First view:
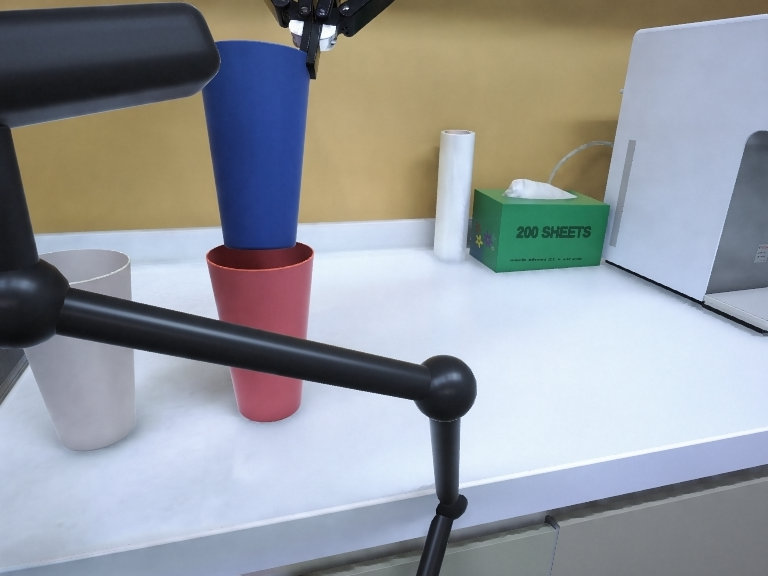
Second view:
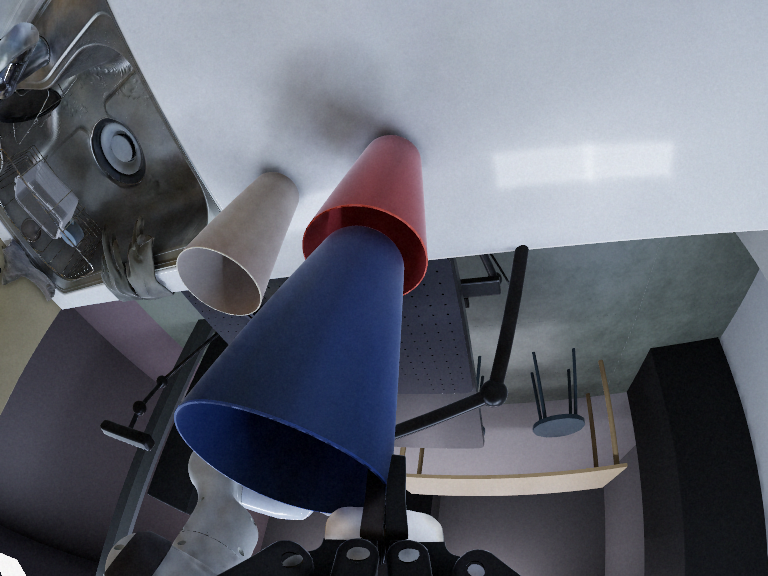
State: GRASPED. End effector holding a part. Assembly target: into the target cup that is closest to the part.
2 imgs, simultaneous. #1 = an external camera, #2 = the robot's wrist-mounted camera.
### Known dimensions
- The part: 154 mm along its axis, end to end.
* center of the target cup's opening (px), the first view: x=261, y=253
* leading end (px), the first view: x=260, y=246
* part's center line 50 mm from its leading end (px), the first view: x=259, y=187
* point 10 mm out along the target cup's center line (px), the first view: x=260, y=242
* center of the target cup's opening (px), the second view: x=363, y=258
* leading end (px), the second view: x=361, y=263
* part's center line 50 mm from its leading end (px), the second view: x=342, y=308
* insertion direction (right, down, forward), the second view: [0.15, -0.73, 0.67]
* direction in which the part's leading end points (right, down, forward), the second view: [0.17, -0.58, 0.80]
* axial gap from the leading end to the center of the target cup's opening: 6 mm
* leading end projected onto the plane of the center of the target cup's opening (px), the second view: x=363, y=257
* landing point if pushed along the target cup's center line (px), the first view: x=261, y=253

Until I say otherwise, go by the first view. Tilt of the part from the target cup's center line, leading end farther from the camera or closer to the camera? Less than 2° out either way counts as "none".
closer

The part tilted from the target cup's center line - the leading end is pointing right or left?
left

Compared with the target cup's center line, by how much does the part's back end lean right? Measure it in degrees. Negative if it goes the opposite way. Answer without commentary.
1.7

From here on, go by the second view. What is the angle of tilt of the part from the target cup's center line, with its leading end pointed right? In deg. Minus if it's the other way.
4.0

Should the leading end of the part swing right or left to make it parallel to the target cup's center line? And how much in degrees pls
left, 4.0°
